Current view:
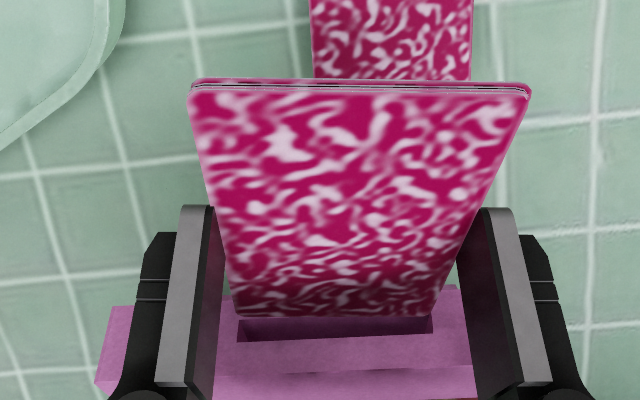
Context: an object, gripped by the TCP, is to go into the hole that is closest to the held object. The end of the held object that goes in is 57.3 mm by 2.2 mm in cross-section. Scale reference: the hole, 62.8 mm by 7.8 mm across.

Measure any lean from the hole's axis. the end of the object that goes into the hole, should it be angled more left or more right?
right

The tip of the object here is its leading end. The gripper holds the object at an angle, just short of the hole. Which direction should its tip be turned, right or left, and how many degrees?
Right, 5 degrees

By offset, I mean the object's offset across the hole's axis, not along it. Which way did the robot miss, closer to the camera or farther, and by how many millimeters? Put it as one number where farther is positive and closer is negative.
-2.2 mm

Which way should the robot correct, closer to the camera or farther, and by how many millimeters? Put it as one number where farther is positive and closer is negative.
+2.2 mm

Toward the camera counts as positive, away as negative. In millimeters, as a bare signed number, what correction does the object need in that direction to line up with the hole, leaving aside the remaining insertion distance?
-2.2
